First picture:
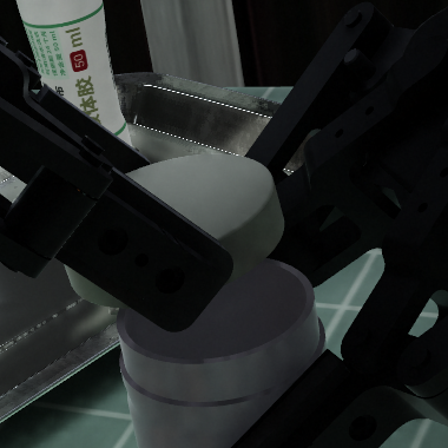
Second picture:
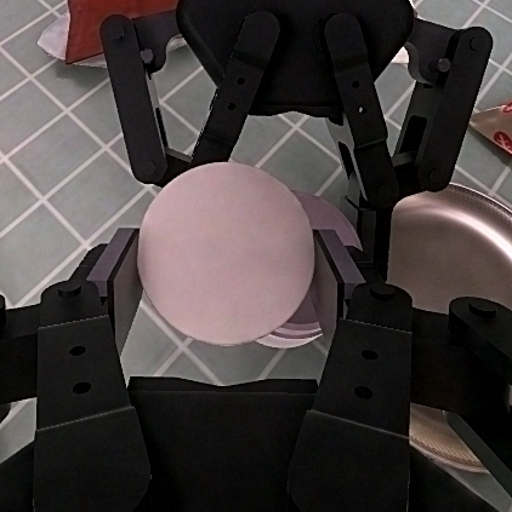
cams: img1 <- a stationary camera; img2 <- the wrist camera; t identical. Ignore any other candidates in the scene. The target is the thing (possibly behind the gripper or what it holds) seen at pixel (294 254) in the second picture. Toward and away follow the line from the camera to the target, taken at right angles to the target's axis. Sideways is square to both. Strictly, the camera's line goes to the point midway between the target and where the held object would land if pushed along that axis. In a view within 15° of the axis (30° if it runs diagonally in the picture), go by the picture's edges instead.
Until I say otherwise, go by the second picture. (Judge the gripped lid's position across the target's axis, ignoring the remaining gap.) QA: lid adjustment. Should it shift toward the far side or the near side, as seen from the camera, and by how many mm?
Far side, 10.8 mm

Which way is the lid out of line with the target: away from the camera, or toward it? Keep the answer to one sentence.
It is out of line toward the camera.

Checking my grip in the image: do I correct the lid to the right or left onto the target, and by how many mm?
Right, 20.0 mm

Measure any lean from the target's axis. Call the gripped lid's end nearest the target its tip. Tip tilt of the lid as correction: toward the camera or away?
As correction, the tip should be tilted 5.8° toward the camera.
